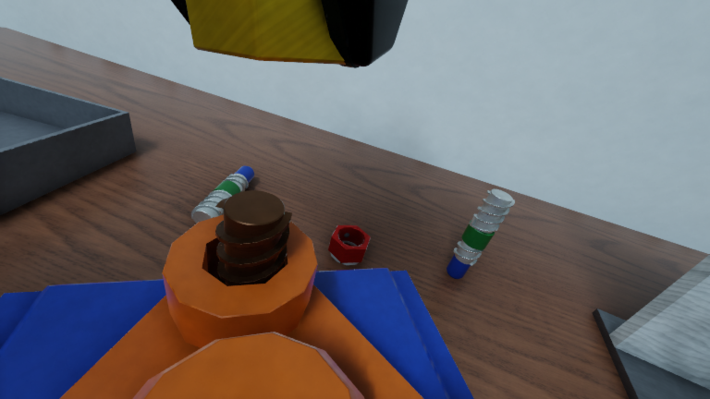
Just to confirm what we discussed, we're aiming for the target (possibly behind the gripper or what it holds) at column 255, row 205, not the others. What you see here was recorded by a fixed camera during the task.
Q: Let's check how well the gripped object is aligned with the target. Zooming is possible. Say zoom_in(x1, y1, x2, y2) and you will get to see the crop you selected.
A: zoom_in(80, 0, 450, 370)
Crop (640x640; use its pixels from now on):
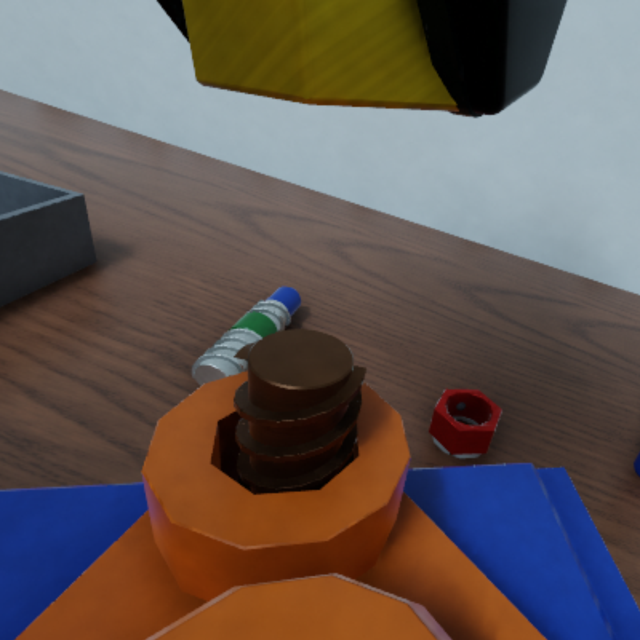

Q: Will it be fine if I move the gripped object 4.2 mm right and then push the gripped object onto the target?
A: No. That move goes the wrong way. Tilt the gripped object's back end 8° right and 5° closer to the camera, pivoting on its bottom. Shift the gripped object 4.2 mm left. Then slide it straight on.
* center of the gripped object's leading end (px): [353, 94]
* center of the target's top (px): [302, 355]
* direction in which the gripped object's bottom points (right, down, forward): [-0.09, 0.86, 0.50]
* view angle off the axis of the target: 54°
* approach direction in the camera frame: [-0.23, 0.82, 0.53]
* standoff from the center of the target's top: 38.9 mm
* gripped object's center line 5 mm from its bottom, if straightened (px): [357, 48]
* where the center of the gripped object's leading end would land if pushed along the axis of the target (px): [329, 351]
